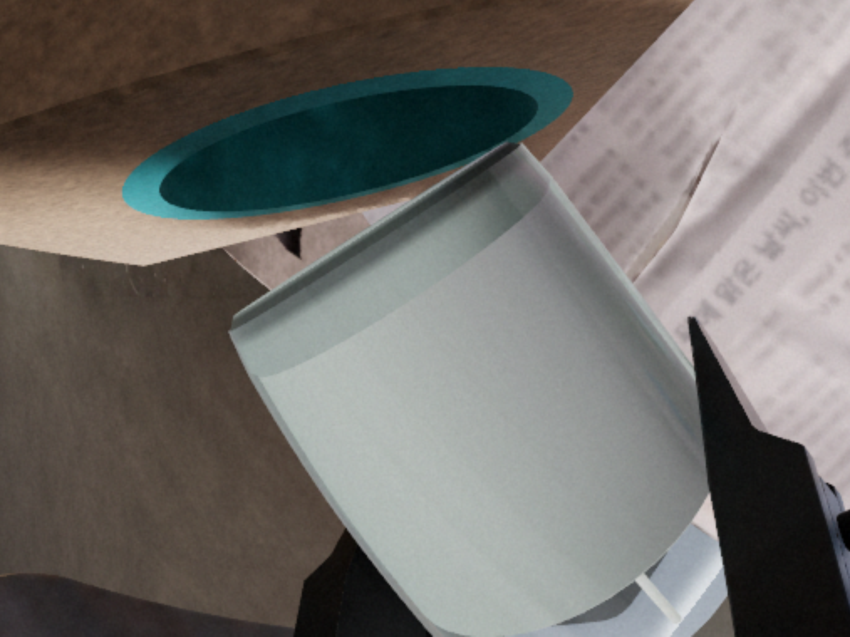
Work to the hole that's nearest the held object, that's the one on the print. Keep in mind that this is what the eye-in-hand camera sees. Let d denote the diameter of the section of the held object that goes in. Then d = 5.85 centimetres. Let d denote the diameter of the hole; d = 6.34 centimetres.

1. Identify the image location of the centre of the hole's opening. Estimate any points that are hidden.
x=351, y=160

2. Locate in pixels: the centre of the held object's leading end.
x=369, y=228

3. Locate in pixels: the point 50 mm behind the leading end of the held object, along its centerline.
x=543, y=477

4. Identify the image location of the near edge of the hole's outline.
x=338, y=101

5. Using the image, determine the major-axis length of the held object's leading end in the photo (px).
348 px

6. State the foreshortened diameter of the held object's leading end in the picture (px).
7 px

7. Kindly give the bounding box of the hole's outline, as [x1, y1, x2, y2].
[159, 85, 538, 211]

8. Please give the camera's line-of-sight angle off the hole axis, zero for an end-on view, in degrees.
77°

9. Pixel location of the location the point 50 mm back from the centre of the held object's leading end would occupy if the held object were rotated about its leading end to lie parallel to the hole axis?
x=461, y=535

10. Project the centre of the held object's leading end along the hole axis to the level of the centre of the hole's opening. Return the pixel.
x=350, y=151

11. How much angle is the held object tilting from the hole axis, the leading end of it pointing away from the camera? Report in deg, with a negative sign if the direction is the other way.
-7

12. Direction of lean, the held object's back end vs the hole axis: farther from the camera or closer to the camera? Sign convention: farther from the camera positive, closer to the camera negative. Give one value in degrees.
7

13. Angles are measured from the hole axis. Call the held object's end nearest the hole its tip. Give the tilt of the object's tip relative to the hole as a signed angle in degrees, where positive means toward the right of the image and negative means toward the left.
-19°

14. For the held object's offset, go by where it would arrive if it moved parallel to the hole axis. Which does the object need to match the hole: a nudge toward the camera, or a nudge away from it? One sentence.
It needs a nudge away from the camera.

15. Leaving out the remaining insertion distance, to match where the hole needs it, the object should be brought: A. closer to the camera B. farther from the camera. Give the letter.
B
